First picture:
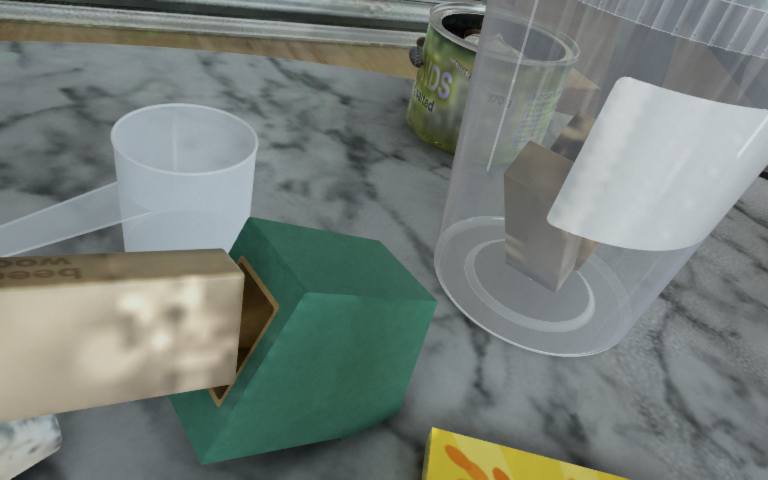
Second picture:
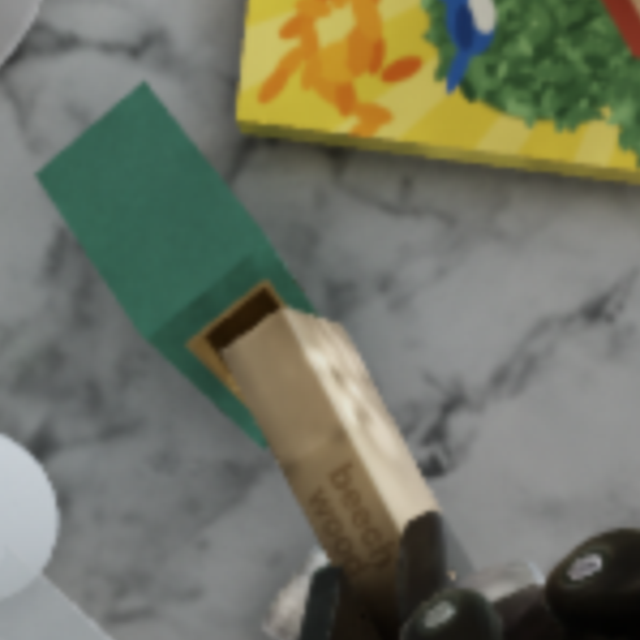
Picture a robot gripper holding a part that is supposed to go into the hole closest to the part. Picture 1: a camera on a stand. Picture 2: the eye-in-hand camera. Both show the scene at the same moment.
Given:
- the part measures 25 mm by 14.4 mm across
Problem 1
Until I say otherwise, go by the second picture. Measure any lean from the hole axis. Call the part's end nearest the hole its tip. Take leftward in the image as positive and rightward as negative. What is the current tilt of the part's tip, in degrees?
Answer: -9°
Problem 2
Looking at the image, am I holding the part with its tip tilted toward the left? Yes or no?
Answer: No
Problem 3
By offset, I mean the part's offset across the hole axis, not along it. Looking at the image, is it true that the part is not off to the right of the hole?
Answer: No
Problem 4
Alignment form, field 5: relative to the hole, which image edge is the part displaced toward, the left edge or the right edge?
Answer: Right edge
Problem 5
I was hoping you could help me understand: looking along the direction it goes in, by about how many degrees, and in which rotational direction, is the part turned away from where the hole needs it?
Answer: 16° counterclockwise
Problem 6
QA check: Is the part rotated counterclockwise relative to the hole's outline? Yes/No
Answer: Yes
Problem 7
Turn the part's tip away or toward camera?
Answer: away
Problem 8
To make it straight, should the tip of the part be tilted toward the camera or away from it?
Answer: The tip should be tilted 18° away from the camera.
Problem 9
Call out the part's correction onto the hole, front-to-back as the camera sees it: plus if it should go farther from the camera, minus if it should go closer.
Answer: +10 mm
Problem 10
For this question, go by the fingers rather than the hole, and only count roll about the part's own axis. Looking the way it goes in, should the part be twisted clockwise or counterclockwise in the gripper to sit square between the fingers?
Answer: It should be twisted clockwise in the gripper.
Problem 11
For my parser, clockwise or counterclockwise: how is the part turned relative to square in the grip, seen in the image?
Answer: counterclockwise
